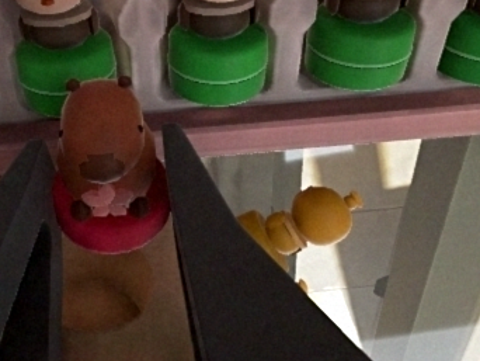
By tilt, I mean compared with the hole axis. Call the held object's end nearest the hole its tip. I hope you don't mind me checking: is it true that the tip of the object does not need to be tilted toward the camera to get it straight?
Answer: No
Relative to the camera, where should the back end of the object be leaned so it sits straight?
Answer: Away from the camera
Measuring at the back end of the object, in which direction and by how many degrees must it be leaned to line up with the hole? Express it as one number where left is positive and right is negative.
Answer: -8°
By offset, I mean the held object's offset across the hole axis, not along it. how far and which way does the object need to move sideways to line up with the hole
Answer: 2 mm left
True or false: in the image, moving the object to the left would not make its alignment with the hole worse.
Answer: True
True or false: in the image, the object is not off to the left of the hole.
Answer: True
